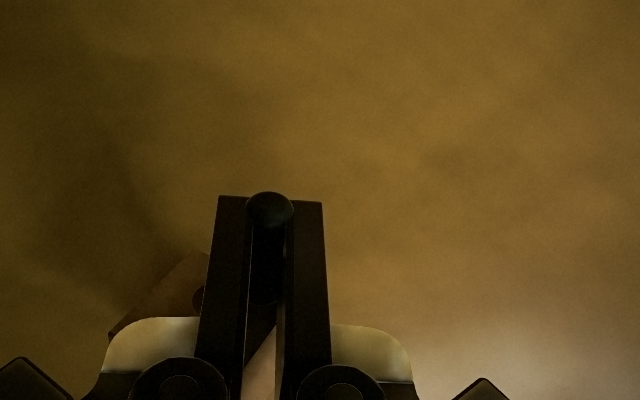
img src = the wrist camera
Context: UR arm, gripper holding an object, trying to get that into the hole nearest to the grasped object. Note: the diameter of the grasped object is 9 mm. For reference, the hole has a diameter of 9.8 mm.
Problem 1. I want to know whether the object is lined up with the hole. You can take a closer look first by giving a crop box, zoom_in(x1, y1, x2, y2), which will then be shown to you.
zoom_in(170, 160, 370, 360)
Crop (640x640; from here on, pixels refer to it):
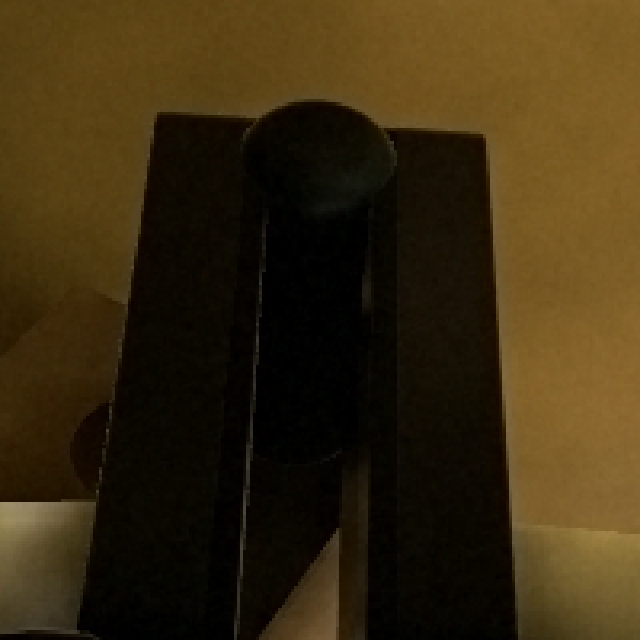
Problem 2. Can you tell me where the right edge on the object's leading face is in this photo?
[361, 426]
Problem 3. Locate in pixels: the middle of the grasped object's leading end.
[292, 423]
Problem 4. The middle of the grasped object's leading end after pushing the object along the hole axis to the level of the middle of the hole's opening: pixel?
[291, 437]
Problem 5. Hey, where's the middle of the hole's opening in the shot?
[149, 449]
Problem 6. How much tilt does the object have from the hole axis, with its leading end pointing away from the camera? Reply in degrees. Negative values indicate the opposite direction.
3
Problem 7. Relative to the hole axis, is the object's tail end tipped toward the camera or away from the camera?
toward
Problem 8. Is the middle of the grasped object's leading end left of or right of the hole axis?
right
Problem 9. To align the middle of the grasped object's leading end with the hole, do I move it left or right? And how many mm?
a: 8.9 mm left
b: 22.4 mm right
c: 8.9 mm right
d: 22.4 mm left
a
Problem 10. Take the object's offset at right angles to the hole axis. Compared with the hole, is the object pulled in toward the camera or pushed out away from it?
Pushed out
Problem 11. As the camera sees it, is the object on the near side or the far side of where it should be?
the far side
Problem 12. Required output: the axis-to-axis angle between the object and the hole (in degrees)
3°
